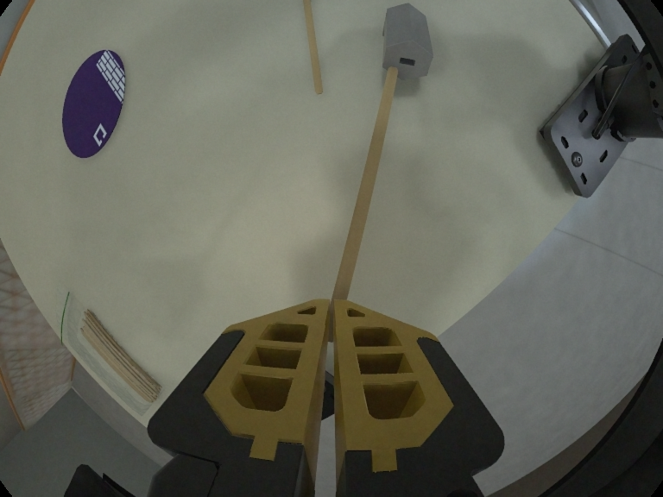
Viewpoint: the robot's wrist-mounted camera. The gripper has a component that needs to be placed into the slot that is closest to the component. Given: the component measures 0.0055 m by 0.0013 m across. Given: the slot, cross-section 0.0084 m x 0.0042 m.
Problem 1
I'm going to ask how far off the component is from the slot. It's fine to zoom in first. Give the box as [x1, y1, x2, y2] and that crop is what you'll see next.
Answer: [360, 30, 460, 130]
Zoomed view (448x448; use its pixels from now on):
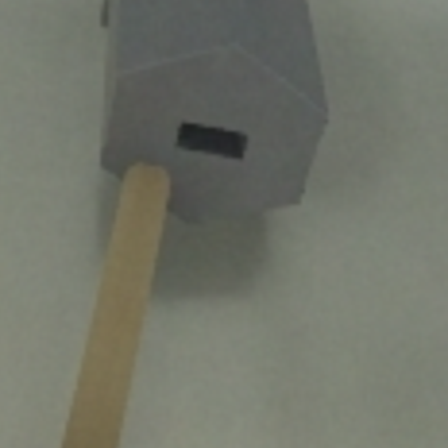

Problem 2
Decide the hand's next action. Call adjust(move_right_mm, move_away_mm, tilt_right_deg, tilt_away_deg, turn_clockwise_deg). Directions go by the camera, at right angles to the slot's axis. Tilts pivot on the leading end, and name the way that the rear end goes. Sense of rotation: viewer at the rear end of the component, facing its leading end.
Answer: adjust(7.6, -3.4, 7, -2, 0)

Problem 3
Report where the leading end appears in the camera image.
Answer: (150, 169)

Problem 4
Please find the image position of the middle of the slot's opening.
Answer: (212, 140)

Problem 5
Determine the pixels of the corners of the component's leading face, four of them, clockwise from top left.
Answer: (131, 161), (170, 170), (168, 177), (130, 168)

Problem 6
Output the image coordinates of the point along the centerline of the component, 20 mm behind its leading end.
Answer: (128, 273)

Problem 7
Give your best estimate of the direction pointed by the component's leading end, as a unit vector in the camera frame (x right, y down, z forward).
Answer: [0.25, -0.95, 0.21]

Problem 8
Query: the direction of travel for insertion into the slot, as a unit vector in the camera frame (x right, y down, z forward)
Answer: [0.15, -0.95, 0.27]

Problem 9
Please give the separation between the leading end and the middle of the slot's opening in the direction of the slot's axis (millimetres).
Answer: 2.1

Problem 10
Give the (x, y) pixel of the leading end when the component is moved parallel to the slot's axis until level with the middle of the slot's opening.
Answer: (150, 160)

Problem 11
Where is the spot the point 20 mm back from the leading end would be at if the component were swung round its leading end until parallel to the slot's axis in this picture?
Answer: (148, 269)
